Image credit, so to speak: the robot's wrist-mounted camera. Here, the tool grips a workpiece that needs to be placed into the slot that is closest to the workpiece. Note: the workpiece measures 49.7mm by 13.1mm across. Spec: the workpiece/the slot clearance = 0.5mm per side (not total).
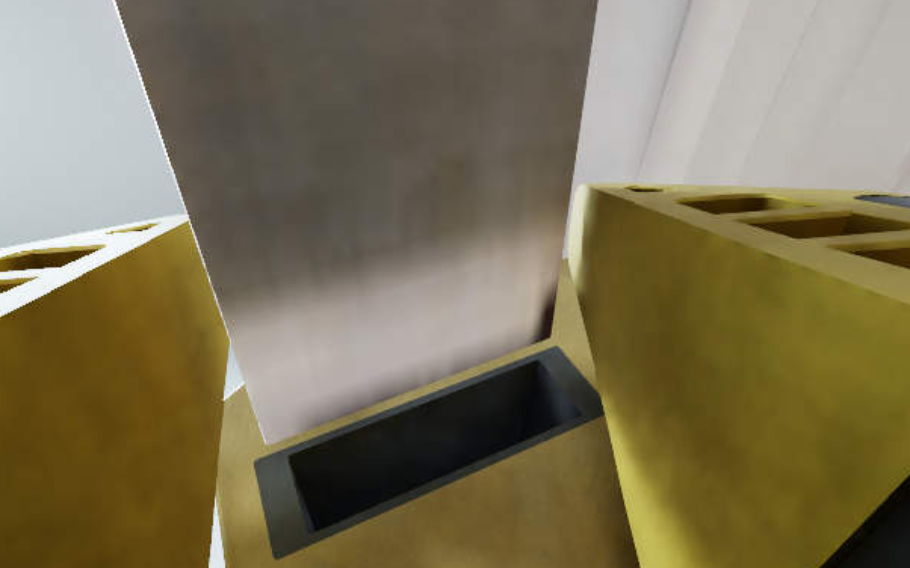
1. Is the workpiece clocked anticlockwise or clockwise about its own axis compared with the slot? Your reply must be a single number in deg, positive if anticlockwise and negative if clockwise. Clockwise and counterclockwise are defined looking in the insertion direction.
1
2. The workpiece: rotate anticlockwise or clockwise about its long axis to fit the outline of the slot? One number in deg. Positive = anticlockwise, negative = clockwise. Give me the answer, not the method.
-1
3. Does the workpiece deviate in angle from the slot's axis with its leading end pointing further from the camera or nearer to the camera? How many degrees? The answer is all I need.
6° nearer
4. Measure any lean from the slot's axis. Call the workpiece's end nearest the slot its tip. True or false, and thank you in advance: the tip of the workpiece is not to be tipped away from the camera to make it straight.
False
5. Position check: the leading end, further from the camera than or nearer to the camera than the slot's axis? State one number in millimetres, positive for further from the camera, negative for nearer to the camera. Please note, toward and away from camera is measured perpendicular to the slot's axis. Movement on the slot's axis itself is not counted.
6.3
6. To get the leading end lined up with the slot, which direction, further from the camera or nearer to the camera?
nearer
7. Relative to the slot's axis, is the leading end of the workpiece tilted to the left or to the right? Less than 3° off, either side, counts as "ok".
ok
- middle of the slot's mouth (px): [439, 435]
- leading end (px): [406, 362]
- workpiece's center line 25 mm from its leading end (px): [396, 234]
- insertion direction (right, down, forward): [0.02, 0.75, 0.66]
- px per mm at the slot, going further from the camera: 5.1
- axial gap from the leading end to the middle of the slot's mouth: 12.5 mm
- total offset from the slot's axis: 8.3 mm
